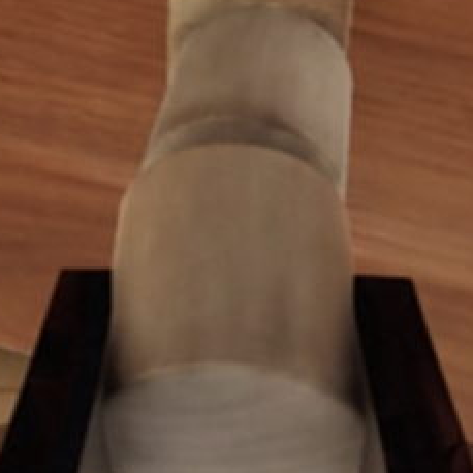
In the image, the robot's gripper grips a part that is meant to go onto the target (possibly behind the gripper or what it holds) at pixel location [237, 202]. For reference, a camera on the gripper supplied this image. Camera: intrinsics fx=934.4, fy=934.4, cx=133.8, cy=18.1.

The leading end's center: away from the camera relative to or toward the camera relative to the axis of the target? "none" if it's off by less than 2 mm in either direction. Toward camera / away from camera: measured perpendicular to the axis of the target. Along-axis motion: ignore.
Toward
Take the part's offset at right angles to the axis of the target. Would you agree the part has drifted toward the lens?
Yes
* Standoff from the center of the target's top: 10.1 mm
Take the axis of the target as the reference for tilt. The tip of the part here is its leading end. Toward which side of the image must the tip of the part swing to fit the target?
Right
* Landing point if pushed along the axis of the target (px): (243,171)
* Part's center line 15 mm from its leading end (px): (232,324)
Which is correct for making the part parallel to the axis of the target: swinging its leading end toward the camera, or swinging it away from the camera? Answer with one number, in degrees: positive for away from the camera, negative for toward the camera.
5
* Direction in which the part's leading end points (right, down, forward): [0.09, -0.60, 0.80]
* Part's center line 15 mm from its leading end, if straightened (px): (213,314)
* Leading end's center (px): (232,222)
